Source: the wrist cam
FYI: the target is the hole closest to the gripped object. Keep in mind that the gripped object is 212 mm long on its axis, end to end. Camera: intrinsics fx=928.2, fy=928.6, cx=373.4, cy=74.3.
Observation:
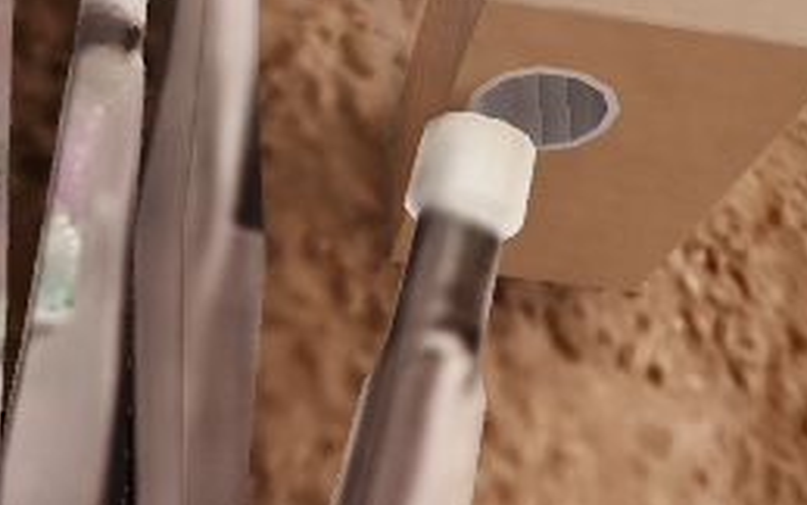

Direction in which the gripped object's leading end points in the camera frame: [0.25, -0.82, 0.52]
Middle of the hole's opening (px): [541, 111]
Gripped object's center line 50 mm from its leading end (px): [418, 414]
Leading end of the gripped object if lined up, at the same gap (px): [541, 121]
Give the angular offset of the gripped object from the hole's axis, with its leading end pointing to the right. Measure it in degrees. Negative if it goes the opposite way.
10.6
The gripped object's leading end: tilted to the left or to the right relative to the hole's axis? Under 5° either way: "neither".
Right
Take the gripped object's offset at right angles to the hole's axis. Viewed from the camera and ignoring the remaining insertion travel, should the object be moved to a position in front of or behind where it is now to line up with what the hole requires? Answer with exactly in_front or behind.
in_front
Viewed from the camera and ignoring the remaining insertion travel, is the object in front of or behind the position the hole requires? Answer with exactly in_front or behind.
behind
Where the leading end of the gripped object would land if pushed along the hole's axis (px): [479, 125]
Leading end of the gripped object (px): [479, 135]
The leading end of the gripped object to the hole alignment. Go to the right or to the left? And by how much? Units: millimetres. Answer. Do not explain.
Right, 10.9 mm
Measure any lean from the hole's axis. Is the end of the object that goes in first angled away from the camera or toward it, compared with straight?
toward
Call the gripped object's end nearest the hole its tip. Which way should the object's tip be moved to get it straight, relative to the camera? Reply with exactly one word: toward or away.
away
